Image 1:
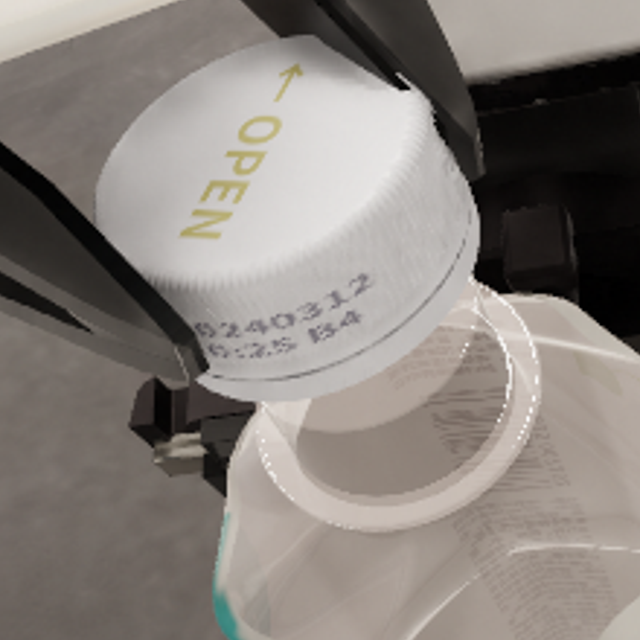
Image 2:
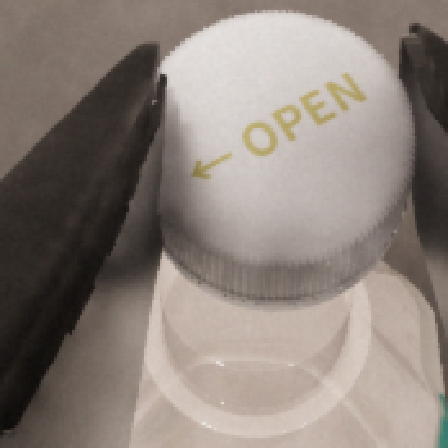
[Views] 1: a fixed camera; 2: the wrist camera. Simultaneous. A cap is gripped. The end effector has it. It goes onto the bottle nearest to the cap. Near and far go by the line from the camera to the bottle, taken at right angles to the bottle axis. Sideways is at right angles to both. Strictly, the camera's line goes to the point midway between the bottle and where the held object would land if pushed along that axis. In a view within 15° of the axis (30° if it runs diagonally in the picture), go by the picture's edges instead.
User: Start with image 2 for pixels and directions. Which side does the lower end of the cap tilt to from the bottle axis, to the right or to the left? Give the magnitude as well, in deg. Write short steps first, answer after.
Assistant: Lower end at [274, 183]
10 mm back along its center line: [275, 147]
If it were straight, that would be at [276, 138]
The difference has a component of 1.2 px to the left
At about 9.23 px/mm, that's 1.2 / 9.23 = 0.1 mm
Its top leans asin(0.1 / 10) = 1° that way, so its lower end points to the right
=> right, 1°
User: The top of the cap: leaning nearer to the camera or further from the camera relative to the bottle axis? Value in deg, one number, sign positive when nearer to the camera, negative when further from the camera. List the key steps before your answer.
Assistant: If it were straight, the cap would be seen about 29° from end-on
It's seen about 23° from end-on
Its top leans 29 - 23 = 6° nearer to the camera, so its lower end points further from the camera
=> 6
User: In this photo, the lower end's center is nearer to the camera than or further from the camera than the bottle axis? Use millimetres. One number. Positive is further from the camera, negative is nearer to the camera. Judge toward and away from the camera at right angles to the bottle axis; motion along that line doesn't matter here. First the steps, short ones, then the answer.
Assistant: Image 2: lower end at [274, 183], bottle at [257, 273]
Image 1: lower end at [320, 267], bottle at [358, 322]
Let g be the gap along the axis, d the offset away from image 2's camera, and s the offset to the right in image 2
s ≈ 1.8 mm
In image 2 it looks 10.1 mm out along the axis: 0.41 g + 0.91 d - 0.01 s = 10.1
In image 1 it looks 5.9 mm out along the axis: 0.63 g - 0.75 d - 0.2 s = 5.9
Solving: g = 15.1 mm, d = 4.3 mm
=> 4.3
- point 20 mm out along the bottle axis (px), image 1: [291, 197]
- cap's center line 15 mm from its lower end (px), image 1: [254, 149]
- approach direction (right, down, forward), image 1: [0.22, 0.60, 0.77]
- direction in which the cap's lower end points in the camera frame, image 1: [0.28, 0.66, 0.69]
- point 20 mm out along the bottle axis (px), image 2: [258, 195]
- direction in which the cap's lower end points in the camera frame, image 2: [-0.01, 0.55, 0.84]
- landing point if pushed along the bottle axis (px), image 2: [272, 242]
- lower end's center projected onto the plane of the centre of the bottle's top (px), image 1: [369, 358]
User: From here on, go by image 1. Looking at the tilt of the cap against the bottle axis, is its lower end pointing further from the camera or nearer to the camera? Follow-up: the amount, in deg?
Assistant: nearer, 6°
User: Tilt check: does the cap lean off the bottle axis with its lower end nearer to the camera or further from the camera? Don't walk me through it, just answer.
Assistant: nearer
